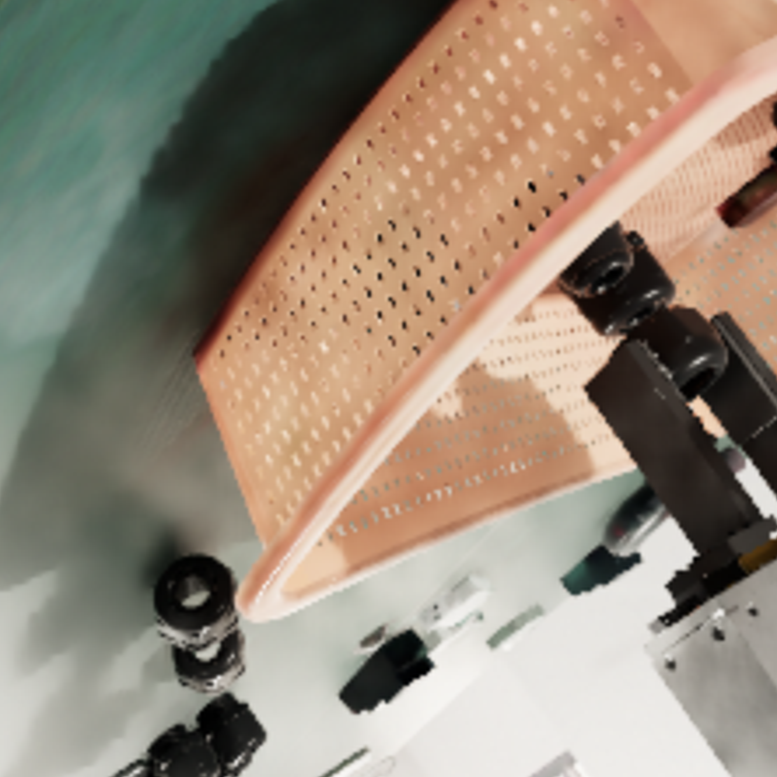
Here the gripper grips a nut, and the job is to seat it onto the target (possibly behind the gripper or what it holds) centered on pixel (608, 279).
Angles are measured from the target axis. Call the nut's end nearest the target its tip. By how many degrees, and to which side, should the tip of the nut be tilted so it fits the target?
7° to the right

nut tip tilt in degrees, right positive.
-7

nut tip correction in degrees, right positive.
7

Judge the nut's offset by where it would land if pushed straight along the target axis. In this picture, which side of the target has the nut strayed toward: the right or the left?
It has strayed toward the left.

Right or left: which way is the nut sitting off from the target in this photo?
left

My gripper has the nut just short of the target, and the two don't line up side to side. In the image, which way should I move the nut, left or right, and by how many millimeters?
Right, 3 mm

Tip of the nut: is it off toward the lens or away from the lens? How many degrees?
Away from the lens, 5°

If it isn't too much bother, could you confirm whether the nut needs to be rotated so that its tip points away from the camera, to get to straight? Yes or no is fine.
No
